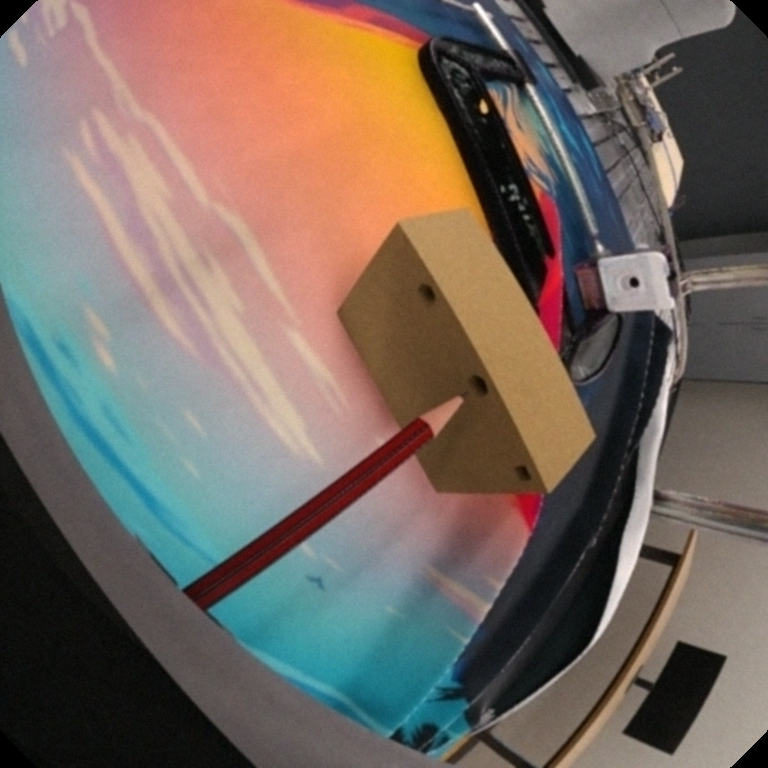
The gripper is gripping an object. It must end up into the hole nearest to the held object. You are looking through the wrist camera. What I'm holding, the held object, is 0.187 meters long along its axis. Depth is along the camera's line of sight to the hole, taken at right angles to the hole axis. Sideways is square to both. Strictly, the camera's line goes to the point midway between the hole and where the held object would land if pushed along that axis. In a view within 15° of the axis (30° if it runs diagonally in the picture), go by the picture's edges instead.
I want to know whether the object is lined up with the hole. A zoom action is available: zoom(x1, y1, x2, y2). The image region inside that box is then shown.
zoom(360, 330, 520, 490)
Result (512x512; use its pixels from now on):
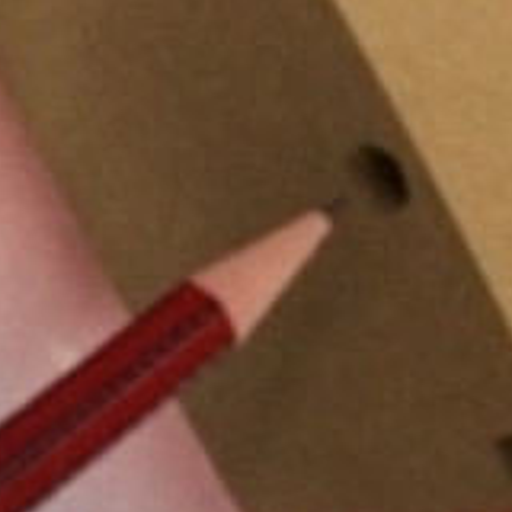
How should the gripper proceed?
Swing the object's back end 5° toward the top of the picture, pivoting on its leading end. Move the object 2.2 mm further from the camera. Then guide it straight in.
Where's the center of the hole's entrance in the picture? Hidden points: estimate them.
(376, 179)
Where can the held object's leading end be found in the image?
(348, 196)
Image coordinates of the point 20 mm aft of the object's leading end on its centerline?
(196, 324)
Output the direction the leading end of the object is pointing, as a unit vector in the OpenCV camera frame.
[0.73, -0.50, 0.46]
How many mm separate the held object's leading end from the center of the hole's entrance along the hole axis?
5.7 mm
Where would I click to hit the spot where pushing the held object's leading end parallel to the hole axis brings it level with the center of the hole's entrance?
(389, 169)
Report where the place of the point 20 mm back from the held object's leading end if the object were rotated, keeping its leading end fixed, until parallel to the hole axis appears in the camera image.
(184, 305)
